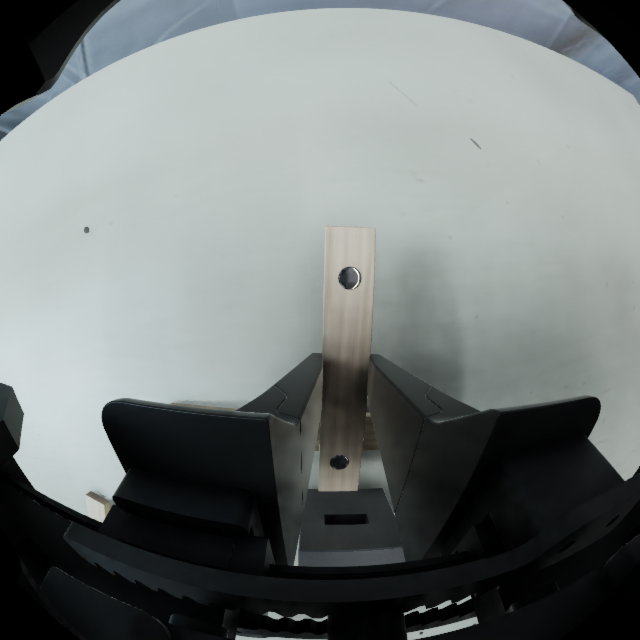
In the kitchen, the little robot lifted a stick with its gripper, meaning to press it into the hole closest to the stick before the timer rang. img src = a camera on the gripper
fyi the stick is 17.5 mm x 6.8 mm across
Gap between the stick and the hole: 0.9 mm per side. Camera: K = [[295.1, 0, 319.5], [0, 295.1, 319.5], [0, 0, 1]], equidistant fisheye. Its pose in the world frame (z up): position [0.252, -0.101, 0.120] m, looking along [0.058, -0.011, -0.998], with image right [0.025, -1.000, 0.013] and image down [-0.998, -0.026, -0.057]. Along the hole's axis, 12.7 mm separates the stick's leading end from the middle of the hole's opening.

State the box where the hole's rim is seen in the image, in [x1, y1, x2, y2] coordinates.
[324, 513, 369, 525]

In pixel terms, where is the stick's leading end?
x=337, y=487

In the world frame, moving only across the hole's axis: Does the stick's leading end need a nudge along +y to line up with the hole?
no

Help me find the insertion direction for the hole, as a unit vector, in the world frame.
[-1.00, 0.00, 0.00]

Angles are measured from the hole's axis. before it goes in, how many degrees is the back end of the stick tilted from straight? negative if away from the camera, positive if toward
+13°

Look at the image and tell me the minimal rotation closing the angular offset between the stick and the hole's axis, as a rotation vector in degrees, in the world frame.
[0, 13, 0]

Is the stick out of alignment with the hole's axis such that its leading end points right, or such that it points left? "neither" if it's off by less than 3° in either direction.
neither

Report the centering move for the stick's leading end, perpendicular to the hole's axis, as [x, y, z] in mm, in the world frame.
[0.0, -3.7, 8.9]

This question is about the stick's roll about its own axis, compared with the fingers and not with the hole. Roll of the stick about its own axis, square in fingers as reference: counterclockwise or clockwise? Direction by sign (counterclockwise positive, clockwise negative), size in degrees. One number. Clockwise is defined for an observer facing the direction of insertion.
0

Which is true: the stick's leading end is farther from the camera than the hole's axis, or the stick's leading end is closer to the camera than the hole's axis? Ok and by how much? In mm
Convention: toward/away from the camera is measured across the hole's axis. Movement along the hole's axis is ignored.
farther, 8.4 mm

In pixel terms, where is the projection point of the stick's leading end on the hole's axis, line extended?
x=348, y=496

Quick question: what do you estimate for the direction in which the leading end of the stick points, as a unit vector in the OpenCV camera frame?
[-0.02, 0.99, 0.17]

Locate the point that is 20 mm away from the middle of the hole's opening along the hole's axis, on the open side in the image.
x=348, y=482

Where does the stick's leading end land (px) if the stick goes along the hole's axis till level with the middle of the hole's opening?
x=336, y=509
